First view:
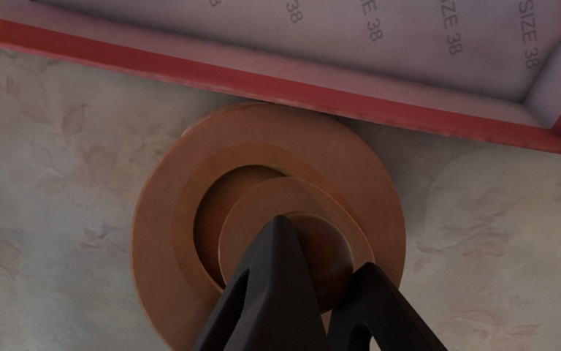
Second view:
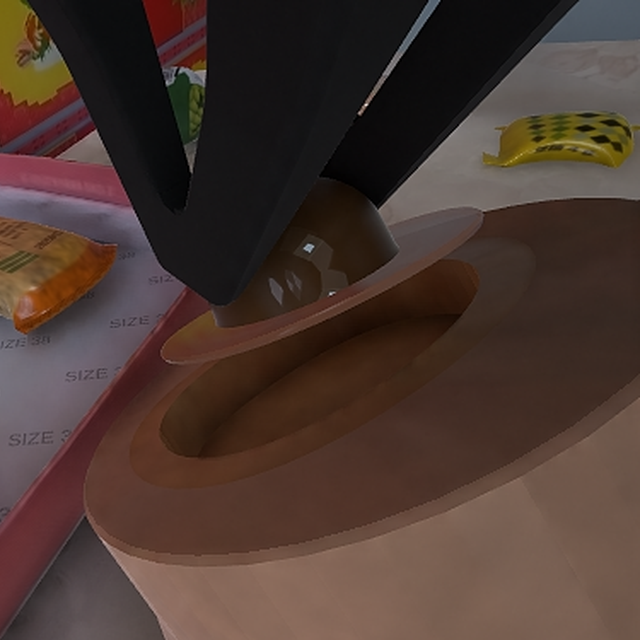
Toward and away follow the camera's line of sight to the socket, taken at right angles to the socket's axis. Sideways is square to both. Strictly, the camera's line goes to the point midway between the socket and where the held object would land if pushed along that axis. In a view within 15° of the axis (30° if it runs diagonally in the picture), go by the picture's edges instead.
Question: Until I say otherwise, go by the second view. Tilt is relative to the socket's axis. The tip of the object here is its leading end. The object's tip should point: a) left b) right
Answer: b

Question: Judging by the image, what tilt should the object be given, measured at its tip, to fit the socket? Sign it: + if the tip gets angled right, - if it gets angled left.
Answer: 6°

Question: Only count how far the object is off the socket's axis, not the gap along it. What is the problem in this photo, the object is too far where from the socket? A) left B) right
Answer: B

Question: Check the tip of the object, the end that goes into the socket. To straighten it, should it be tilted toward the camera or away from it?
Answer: Away from it

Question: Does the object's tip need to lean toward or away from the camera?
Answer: It needs to lean away from the camera.

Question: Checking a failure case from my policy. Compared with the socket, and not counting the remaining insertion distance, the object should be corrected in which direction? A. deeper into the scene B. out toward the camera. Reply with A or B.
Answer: B
